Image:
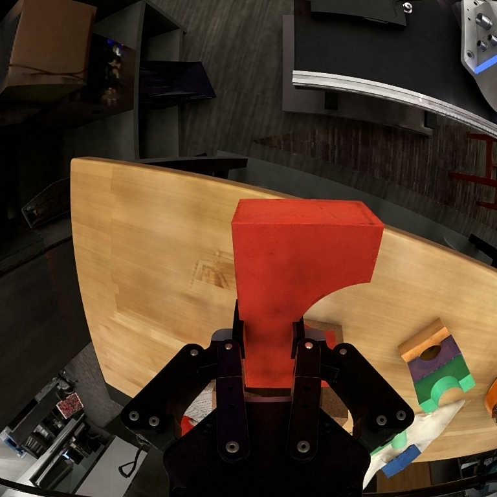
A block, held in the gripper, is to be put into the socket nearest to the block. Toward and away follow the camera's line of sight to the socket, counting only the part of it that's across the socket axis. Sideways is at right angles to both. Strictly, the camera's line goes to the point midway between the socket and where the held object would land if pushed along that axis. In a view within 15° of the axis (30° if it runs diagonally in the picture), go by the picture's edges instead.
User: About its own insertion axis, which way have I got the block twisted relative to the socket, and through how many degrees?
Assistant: Counterclockwise, through 10 degrees.

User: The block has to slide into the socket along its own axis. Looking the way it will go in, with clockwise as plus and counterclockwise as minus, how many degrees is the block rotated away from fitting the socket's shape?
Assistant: -10°

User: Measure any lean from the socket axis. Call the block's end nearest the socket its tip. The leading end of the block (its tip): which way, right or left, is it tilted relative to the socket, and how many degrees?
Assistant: Right, 5°

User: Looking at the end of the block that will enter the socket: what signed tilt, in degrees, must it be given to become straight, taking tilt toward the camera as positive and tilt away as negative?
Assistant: 10°

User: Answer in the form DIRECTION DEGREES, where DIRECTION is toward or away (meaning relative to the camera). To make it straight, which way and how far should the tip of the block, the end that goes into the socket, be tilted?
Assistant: toward 10
